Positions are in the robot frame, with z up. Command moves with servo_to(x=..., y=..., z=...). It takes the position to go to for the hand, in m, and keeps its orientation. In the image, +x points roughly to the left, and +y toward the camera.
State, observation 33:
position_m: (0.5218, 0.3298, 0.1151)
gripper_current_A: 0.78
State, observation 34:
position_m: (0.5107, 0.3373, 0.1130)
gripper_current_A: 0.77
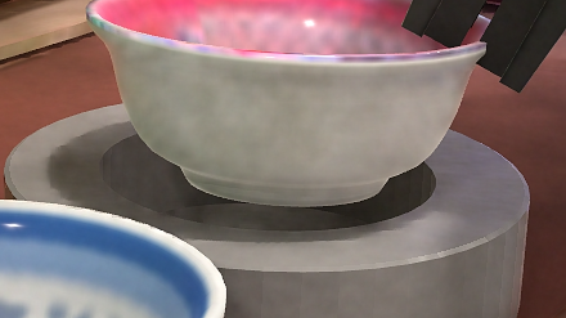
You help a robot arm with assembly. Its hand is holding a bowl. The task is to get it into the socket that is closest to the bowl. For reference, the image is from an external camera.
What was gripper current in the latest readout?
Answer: 0.77 A

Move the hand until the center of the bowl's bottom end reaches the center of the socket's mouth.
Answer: servo_to(x=0.5151, y=0.3233, z=0.1102)

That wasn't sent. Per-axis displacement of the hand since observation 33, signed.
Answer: (-0.0111, 0.0075, -0.0021)
